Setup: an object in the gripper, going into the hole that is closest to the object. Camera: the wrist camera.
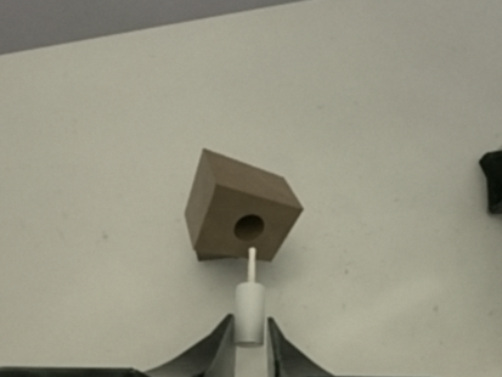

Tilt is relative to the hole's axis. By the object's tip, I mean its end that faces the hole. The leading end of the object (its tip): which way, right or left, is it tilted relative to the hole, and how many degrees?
Right, 22°

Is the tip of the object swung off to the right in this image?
Yes.

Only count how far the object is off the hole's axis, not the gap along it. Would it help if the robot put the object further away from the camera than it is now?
Yes

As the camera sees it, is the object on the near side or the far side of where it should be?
the near side

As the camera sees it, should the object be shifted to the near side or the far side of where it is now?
the far side

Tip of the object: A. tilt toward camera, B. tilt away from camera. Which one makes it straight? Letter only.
B

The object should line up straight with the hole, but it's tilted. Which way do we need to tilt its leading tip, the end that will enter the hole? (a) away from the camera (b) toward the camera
a

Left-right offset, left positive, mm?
3 mm

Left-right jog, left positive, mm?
-3 mm
